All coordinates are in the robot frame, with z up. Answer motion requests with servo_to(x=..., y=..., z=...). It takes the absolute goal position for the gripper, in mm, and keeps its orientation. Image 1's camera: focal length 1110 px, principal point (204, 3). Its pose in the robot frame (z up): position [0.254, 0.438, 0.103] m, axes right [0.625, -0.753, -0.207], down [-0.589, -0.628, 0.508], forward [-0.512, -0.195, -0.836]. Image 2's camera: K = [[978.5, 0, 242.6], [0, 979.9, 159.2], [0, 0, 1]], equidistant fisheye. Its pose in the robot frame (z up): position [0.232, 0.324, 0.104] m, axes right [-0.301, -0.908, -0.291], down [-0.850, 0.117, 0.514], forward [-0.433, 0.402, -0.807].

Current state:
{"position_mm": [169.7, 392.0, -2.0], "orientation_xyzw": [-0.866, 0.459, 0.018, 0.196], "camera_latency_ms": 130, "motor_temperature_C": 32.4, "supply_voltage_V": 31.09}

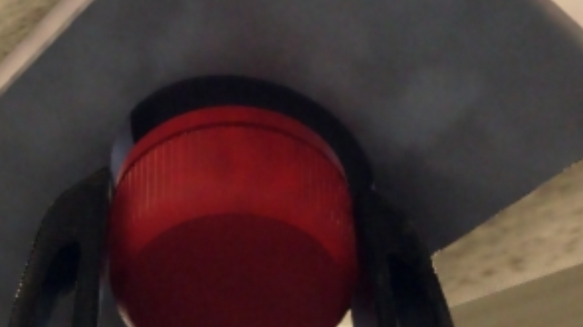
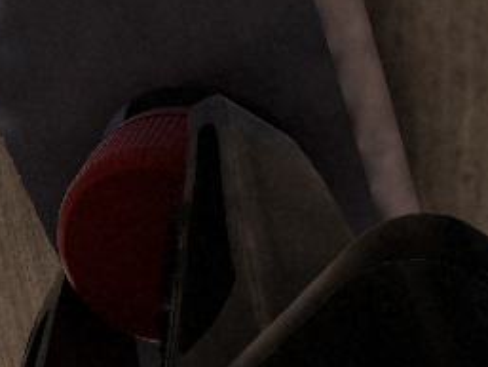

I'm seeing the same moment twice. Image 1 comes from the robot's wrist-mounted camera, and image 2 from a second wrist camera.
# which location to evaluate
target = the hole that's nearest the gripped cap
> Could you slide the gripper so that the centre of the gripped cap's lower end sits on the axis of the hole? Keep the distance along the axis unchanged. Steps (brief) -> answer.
Now at [169.7, 392.0, -2.0]
Move by [-1.2, -1.4, 0.0]
x: 169.7 - 1.2 = 168.5
y: 392.0 - 1.4 = 390.6
z: -2.0 + 0.0 = -2.0
So: servo_to(x=168.5, y=390.6, z=-2.0)
